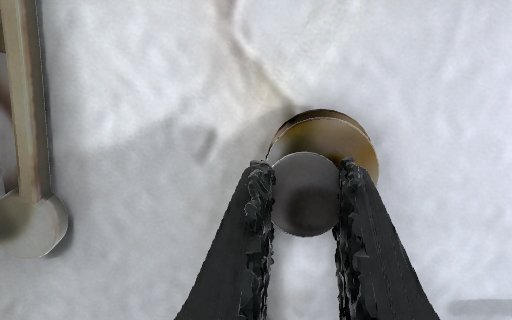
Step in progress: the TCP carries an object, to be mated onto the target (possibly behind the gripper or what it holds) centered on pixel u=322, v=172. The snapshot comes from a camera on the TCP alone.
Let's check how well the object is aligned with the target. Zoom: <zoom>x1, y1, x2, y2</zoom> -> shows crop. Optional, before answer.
<zoom>160, 30, 420, 290</zoom>
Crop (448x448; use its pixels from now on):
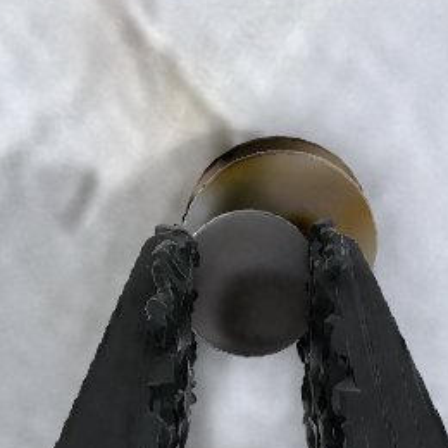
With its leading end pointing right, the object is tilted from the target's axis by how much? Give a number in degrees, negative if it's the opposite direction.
-1
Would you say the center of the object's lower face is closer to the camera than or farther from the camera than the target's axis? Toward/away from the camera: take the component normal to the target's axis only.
farther
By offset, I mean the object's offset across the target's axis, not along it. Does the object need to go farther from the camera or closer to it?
Closer to the camera, by 2.7 mm.
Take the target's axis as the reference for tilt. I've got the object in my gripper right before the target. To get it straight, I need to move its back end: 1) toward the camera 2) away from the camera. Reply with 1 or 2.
2
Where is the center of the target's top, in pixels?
[279, 246]
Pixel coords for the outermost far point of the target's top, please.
[285, 334]
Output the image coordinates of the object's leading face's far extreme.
[254, 350]
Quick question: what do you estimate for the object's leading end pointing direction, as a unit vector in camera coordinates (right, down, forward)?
[0.08, -0.08, 0.99]
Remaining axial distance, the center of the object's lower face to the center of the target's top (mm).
3.6 mm
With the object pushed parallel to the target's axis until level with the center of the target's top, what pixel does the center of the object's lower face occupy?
[247, 269]
